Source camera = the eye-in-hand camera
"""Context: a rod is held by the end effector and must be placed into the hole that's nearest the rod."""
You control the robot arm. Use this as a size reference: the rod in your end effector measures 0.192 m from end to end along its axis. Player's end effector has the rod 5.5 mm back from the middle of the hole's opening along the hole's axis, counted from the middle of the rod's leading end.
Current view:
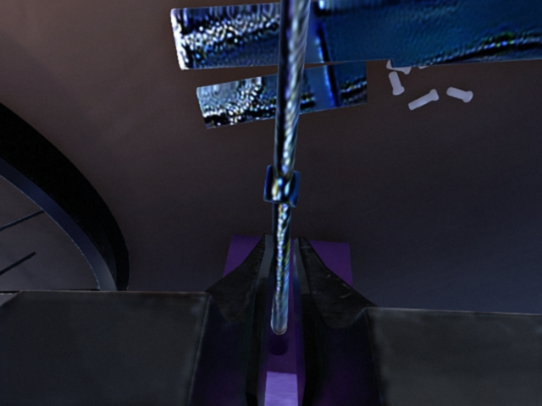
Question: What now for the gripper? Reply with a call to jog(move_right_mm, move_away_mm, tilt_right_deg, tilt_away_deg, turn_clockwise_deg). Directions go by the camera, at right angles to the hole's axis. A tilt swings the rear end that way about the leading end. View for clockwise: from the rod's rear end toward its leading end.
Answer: jog(0.1, -6.3, 0, 0, 0)

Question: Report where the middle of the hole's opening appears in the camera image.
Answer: x=278, y=343

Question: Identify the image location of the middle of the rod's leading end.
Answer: x=279, y=326

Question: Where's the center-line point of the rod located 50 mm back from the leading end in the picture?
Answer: x=283, y=265

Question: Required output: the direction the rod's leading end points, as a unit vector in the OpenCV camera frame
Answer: [-0.02, 0.73, 0.69]

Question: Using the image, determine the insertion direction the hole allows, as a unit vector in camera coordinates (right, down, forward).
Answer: [-0.01, 0.73, 0.68]

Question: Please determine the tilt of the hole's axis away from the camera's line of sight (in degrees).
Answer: 26°

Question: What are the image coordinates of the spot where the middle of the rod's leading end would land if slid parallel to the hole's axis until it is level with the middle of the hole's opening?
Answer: x=278, y=331

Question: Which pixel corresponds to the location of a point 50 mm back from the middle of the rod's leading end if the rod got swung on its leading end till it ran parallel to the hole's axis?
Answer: x=282, y=264
